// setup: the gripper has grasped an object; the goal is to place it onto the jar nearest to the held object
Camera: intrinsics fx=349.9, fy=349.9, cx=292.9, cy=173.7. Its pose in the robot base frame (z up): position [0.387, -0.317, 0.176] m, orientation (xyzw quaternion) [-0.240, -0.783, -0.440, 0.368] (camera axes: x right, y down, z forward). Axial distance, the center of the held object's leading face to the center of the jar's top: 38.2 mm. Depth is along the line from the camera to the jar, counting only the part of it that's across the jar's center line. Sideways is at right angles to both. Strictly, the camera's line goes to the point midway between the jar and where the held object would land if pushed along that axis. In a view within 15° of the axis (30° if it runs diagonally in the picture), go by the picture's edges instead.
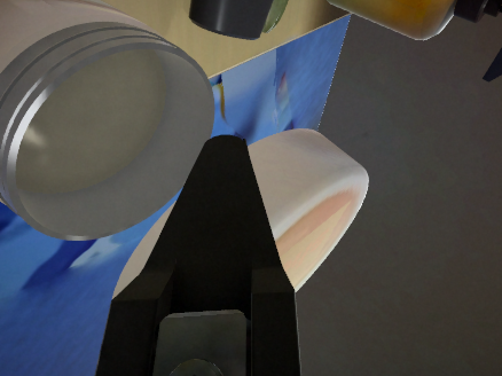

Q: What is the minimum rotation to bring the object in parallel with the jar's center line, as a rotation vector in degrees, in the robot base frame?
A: [1, -8, 0]

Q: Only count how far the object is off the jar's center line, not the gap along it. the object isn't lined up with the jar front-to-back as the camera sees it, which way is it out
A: back, away from the camera

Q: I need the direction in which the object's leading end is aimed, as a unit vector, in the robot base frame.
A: [-0.14, -0.02, -0.99]

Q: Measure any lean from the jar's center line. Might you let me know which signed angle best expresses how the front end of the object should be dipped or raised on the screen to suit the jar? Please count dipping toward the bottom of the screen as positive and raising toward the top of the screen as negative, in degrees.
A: +8°

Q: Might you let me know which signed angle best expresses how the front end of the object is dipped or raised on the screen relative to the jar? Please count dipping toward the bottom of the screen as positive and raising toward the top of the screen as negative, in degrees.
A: -8°

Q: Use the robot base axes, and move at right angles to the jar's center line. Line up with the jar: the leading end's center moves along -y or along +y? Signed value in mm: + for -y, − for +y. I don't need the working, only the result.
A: +8
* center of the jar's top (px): [135, 150]
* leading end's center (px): [239, 235]
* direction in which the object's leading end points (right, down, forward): [-0.70, -0.61, 0.37]
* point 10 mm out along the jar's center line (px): [158, 167]
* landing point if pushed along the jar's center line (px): [147, 163]
